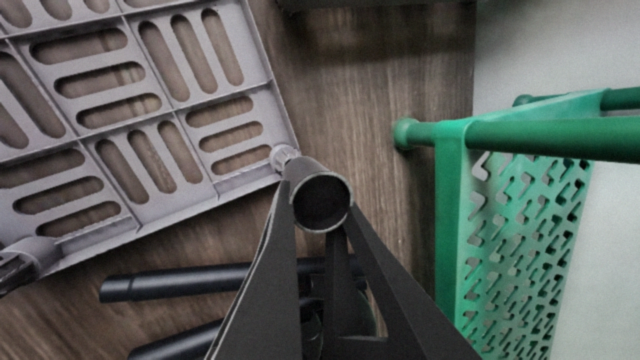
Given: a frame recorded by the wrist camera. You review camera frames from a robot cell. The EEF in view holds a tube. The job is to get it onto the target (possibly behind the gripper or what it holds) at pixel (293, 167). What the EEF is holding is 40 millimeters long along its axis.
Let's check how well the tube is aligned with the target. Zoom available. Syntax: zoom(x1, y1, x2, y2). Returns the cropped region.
zoom(240, 120, 340, 220)
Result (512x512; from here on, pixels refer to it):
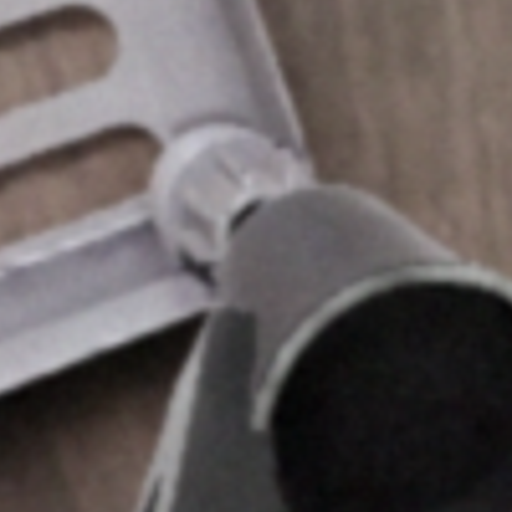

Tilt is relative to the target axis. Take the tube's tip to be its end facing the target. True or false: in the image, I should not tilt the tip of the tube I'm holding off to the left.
False

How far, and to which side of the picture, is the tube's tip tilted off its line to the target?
2° to the right

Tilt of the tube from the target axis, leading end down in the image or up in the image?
Up

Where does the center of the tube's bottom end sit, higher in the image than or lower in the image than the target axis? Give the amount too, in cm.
0.01 cm lower

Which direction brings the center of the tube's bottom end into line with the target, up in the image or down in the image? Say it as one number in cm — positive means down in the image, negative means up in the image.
-0.01
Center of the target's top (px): [271, 241]
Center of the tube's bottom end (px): [317, 279]
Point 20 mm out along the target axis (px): [305, 270]
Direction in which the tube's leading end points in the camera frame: [-0.29, -0.32, 0.90]
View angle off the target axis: 15°
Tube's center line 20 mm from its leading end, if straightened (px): [367, 322]
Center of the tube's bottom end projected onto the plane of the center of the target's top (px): [273, 241]
